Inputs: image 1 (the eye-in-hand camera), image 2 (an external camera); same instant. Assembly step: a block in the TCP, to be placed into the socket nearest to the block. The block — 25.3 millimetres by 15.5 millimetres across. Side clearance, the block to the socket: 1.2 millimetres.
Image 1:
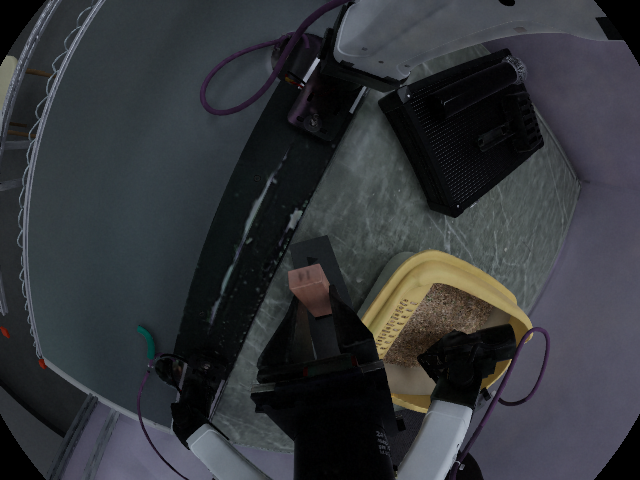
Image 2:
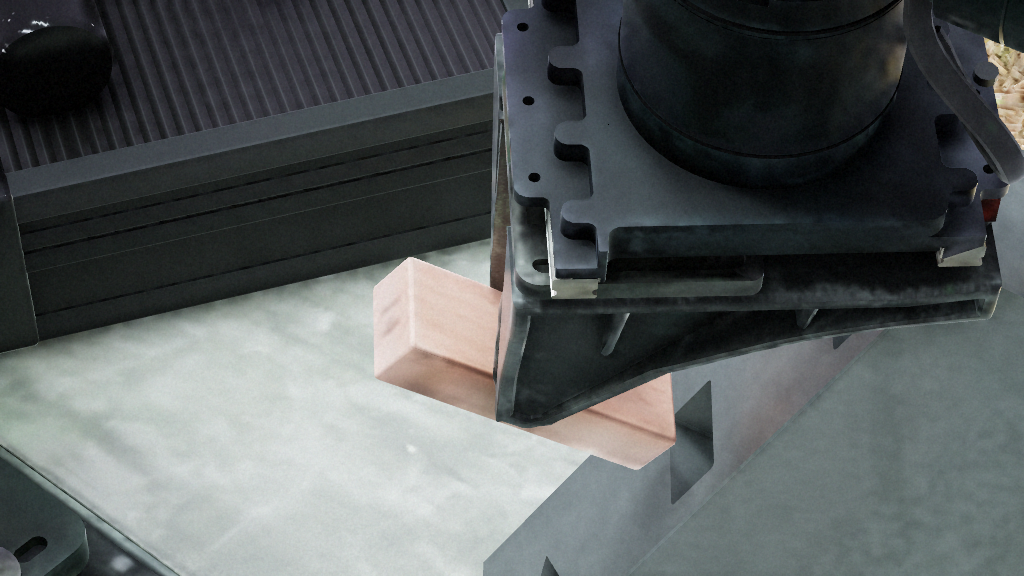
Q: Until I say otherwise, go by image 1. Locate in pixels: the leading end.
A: (325, 307)
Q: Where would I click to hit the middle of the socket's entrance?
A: (325, 309)
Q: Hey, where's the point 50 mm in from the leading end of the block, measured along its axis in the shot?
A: (313, 289)
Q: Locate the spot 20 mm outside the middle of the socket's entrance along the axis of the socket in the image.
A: (323, 301)
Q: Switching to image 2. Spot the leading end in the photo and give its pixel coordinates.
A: (654, 412)
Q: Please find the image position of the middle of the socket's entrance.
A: (691, 442)
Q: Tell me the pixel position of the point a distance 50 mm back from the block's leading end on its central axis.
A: (483, 350)
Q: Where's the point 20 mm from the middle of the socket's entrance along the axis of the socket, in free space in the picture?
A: (621, 411)
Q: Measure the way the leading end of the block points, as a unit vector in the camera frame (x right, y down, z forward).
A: [0.81, 0.31, 0.50]
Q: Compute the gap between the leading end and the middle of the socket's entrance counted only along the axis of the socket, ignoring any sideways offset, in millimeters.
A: 13 mm
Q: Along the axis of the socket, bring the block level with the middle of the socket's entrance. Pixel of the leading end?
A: (700, 432)
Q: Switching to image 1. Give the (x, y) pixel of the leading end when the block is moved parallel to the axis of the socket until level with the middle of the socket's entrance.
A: (326, 312)
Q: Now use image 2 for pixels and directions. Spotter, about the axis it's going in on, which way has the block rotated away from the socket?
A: Clockwise
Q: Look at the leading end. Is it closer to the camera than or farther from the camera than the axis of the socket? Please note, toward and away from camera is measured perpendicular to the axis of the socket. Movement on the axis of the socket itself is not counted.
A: Closer
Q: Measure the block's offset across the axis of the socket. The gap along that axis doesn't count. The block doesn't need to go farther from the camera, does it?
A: Yes, it does.
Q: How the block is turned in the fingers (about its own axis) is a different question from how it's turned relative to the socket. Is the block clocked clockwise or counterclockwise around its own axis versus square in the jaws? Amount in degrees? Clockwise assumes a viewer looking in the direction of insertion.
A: Clockwise, 2 deg
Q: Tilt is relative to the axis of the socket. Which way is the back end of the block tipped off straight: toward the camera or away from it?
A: The back end is tipped toward the camera.
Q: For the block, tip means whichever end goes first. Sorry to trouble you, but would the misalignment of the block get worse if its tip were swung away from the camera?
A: Yes
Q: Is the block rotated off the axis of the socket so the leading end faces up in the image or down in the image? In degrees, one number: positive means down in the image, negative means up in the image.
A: -3
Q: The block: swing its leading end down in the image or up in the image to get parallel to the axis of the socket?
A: Down
